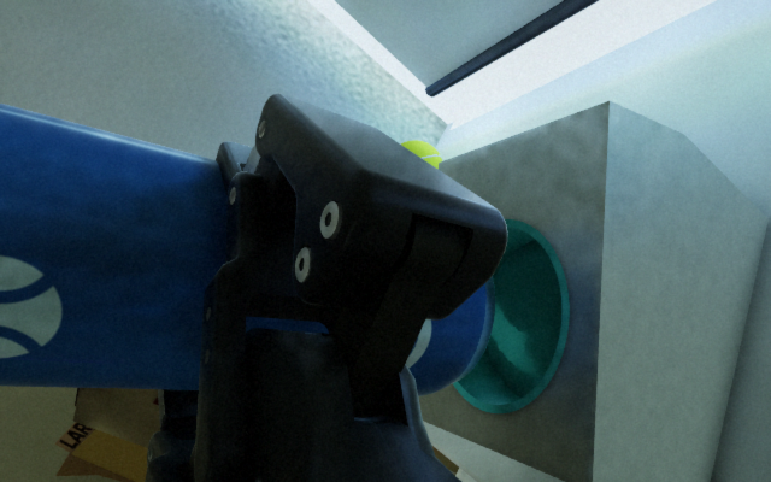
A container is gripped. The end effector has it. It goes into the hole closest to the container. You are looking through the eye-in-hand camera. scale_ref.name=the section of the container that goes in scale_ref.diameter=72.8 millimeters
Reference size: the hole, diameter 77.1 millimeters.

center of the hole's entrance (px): (492, 312)
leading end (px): (444, 308)
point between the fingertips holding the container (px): (216, 249)
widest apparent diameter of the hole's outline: 178 px
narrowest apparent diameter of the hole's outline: 120 px
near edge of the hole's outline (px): (561, 321)
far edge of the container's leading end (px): (403, 303)
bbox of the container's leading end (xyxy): [402, 236, 498, 384]
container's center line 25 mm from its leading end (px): (396, 301)
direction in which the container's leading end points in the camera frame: [0.84, 0.18, 0.52]
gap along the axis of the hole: 23.3 mm
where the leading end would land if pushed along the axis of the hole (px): (487, 313)
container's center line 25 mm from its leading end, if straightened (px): (394, 302)

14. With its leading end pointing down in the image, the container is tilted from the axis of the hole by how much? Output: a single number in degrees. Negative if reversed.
1

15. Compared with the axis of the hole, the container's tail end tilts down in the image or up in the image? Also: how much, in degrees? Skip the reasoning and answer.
1° up

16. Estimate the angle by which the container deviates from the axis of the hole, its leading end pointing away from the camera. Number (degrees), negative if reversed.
3

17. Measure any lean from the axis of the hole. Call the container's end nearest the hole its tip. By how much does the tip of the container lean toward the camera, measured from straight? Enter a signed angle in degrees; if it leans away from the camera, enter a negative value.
-3°

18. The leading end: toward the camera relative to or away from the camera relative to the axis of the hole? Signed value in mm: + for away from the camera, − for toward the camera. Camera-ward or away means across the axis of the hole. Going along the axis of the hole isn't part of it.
3.6

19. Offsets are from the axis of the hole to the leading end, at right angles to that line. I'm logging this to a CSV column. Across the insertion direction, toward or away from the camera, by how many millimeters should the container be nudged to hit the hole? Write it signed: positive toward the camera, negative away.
3.6
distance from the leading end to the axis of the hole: 3.6 mm
